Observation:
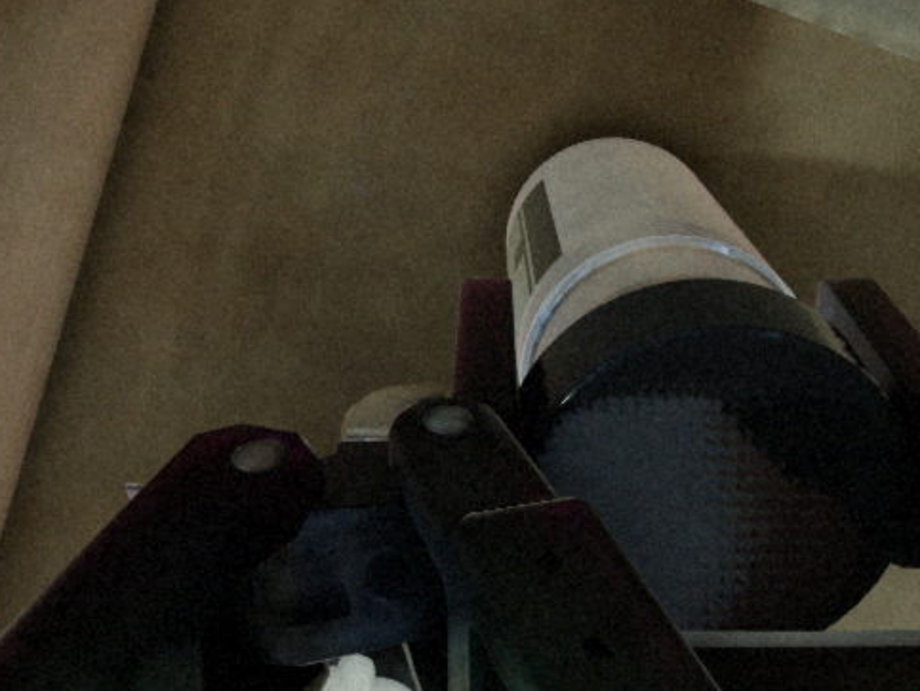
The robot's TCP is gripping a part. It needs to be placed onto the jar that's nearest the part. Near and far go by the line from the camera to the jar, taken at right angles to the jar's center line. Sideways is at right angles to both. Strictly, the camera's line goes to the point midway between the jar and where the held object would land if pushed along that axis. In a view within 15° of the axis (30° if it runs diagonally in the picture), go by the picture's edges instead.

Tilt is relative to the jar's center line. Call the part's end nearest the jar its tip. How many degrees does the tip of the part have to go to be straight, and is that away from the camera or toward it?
8°, away from the camera

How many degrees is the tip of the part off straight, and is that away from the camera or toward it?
8°, toward the camera

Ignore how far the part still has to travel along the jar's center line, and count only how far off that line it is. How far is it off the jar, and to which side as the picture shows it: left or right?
0.7 mm to the left

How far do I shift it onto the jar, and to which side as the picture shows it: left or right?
0.7 mm to the right

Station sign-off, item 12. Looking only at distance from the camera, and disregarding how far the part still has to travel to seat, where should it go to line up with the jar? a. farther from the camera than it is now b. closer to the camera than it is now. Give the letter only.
a
